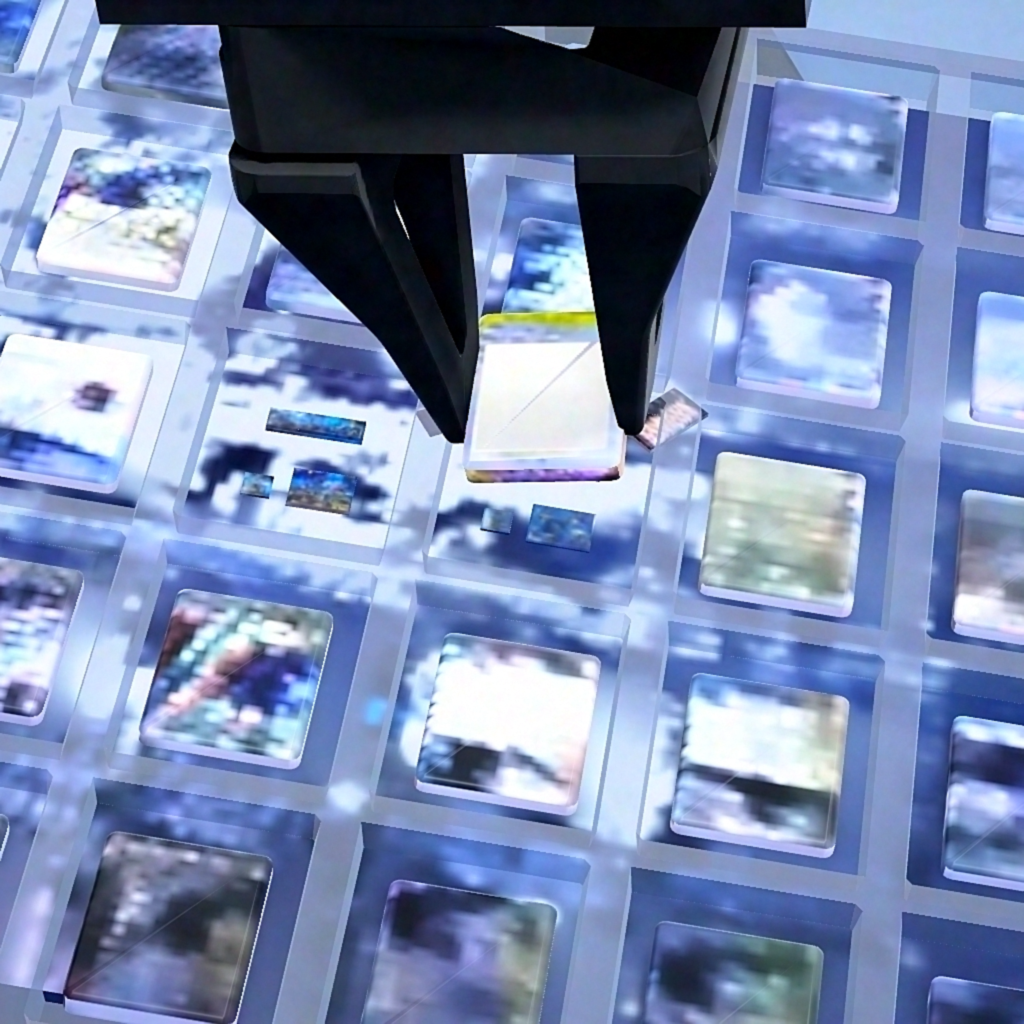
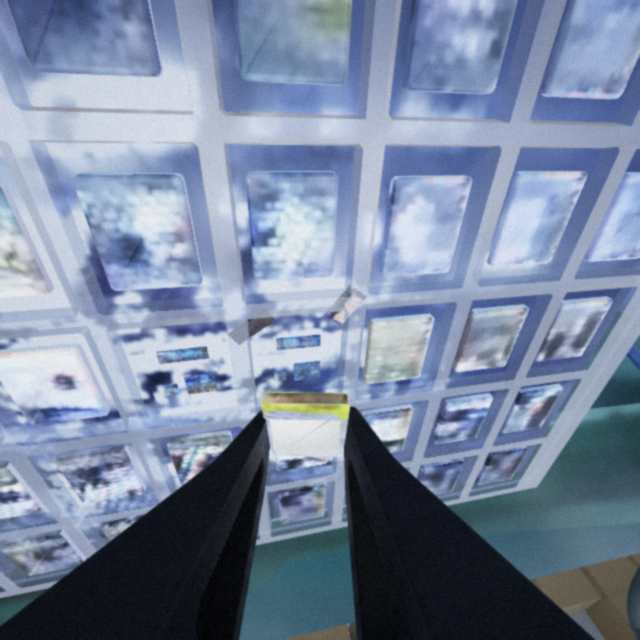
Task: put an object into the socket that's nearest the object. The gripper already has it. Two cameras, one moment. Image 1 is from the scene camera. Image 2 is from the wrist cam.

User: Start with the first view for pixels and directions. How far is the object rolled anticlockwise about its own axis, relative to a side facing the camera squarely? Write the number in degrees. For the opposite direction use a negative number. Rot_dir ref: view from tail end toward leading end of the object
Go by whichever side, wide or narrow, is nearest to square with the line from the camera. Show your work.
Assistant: Across its leading end, its midline runs from (474, 406) to (630, 403)
Square to the camera, that would run from (475, 423) to (629, 386)
So it's rolled about 16° clockwise
Final answer: -16
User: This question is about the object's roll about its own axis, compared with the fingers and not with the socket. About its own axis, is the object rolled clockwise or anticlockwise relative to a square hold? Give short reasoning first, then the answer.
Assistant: Across its leading end, its midline runs from (474, 406) to (630, 403)
Square in the fingers, that would run from (474, 403) to (630, 406)
So it's rolled about 3° anticlockwise
Final answer: Anticlockwise
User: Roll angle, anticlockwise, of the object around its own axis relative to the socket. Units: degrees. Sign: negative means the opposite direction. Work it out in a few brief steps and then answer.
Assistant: Across its leading end, its midline runs from (474, 406) to (630, 403)
Matched to the socket, that would run from (475, 403) to (630, 406)
So it's rolled about 3° anticlockwise
Final answer: 3
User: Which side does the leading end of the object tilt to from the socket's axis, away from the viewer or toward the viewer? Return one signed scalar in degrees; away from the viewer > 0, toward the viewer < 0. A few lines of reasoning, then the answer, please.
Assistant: Leading end at (552, 405)
10 mm back along its center line: (543, 368)
If it were straight, that would be at (557, 362)
The difference has a component of 6.7 px toward the viewer
At about 4.25 px/mm, that's 6.7 / 4.25 = 1.6 mm
Its tail end leans asin(1.6 / 10) = 9° that way, so its leading end points away from the viewer
Final answer: 9
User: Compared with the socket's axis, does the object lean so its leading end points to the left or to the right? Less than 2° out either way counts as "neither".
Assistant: Right
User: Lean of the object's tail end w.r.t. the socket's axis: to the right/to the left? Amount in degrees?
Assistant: Left, 13°
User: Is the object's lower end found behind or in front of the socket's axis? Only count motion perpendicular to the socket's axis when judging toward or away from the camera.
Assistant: In front
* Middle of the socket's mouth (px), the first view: (547, 474)
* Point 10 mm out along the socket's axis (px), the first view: (552, 433)
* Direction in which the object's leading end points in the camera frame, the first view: [0.15, 0.57, 0.81]
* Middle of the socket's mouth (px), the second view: (299, 366)
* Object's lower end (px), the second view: (307, 419)
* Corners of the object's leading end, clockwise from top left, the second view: (262, 390), (349, 391), (344, 443), (273, 442)
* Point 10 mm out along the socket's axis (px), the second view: (303, 384)
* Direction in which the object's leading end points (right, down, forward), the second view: [0.02, -0.67, 0.74]
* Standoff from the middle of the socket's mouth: 21.6 mm
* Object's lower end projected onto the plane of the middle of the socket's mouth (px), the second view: (298, 376)
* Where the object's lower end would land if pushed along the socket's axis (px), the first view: (540, 494)
